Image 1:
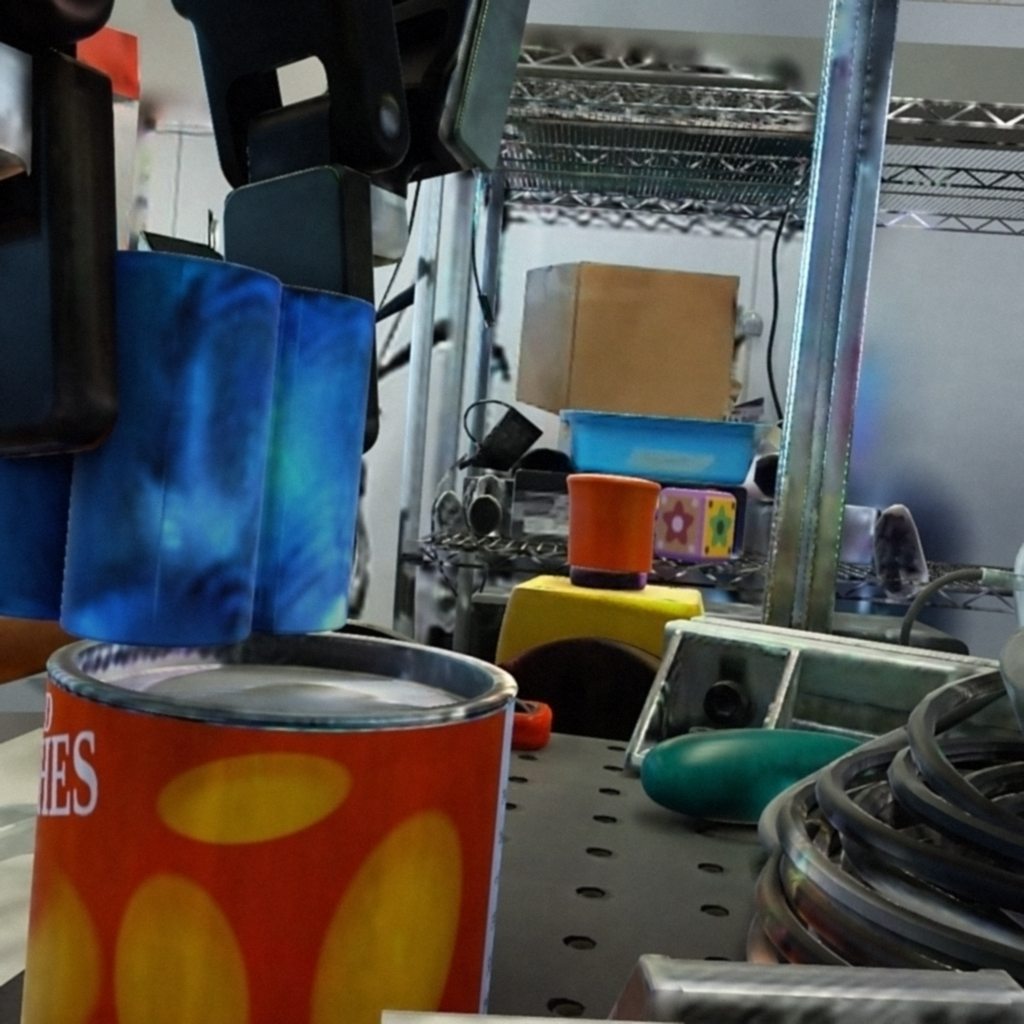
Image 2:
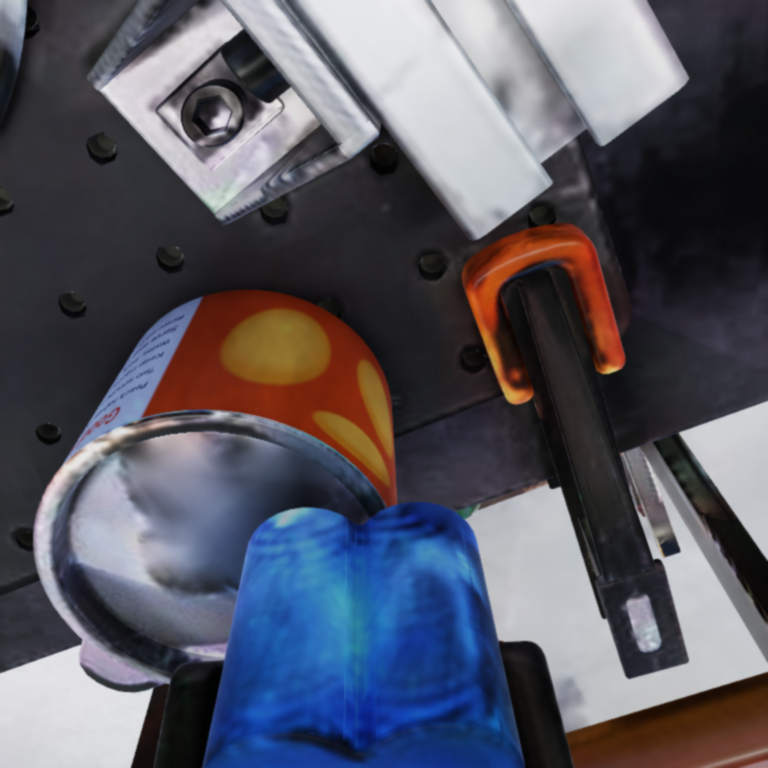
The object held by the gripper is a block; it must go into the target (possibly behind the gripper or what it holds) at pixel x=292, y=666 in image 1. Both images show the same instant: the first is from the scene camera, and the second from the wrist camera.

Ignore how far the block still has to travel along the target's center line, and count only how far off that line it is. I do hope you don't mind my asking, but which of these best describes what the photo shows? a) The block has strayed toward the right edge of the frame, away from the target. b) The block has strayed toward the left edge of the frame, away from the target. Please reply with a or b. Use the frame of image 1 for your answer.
b
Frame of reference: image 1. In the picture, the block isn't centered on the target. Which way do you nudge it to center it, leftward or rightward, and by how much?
Rightward, 17 mm
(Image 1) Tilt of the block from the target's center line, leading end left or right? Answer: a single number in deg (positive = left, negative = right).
1
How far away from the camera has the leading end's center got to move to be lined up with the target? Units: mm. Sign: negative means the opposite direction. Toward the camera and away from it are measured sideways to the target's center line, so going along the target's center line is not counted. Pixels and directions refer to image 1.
20
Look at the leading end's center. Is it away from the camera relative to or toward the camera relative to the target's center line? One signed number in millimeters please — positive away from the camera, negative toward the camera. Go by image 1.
-20
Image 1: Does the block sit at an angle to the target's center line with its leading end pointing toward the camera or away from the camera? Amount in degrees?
away, 1 deg
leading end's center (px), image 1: (164, 613)
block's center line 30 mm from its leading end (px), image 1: (185, 366)
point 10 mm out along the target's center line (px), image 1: (297, 597)
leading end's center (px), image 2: (365, 593)
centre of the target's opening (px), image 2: (219, 569)
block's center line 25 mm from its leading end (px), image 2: (366, 724)
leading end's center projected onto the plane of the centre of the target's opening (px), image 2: (364, 552)
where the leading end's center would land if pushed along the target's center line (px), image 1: (159, 693)
